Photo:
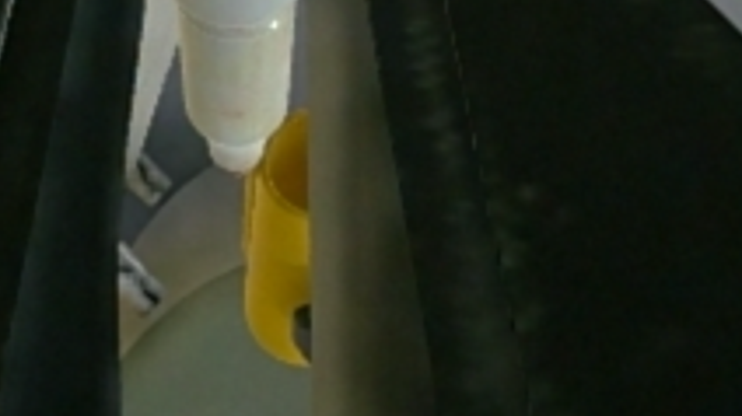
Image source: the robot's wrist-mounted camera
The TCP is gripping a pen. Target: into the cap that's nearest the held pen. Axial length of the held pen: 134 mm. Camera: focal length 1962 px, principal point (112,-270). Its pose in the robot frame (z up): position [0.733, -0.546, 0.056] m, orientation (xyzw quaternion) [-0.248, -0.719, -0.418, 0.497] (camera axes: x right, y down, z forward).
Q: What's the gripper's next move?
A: Tilt the pen's rear end 2 degrees closer to the camera, pivoting on its leading end. Move the pen 7 mm right and 7 mm farther from the camera. Then push it straight in.
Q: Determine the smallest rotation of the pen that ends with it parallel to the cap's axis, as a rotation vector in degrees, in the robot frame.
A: [-2, 0, 2]
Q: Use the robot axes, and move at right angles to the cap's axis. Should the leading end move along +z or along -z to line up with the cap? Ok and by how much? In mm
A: +z, 5 mm
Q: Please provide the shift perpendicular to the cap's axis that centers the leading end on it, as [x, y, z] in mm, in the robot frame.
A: [-8.9, -0.5, 4.7]
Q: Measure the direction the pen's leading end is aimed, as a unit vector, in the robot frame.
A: [0.03, 0.99, 0.14]
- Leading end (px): (236,170)
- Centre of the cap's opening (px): (319,163)
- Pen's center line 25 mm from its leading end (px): (235,26)
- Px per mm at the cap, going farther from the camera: 10.5
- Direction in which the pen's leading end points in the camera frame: [0.05, 0.60, 0.80]
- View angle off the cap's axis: 22 degrees
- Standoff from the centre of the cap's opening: 15 mm
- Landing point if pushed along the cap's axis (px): (234,234)
